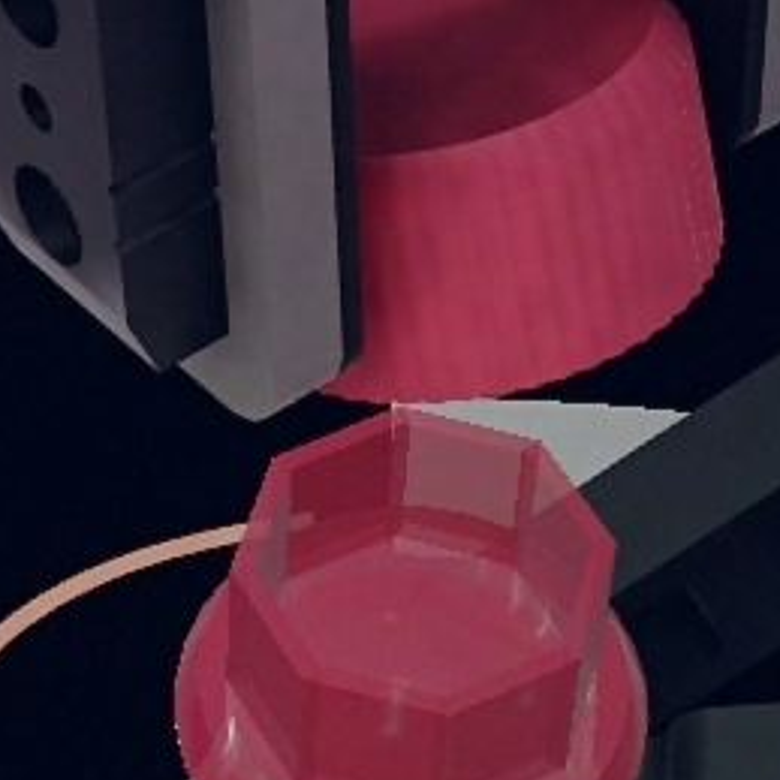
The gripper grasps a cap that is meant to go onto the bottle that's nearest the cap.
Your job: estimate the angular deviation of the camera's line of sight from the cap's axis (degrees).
59.9°
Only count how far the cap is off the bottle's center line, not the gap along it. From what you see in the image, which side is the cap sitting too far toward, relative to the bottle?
The right
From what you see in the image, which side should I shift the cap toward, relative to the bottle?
The left
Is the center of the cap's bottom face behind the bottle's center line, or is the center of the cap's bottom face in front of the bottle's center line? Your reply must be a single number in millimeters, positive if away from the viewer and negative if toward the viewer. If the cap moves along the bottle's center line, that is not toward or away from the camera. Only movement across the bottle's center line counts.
6
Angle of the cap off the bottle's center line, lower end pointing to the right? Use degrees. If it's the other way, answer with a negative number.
15.0
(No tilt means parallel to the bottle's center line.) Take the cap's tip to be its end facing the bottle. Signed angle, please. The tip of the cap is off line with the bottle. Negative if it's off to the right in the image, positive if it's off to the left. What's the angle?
-15.0°
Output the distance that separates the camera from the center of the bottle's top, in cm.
27.2 cm
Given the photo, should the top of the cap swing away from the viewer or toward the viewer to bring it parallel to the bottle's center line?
toward
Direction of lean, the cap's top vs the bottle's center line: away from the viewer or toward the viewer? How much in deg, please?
away, 17.0°
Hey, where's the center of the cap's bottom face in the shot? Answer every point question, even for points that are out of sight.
(478, 267)
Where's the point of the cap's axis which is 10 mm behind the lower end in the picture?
(448, 127)
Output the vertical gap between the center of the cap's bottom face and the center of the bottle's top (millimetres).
21 mm
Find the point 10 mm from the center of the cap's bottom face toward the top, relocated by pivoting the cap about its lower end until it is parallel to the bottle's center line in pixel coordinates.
(489, 156)
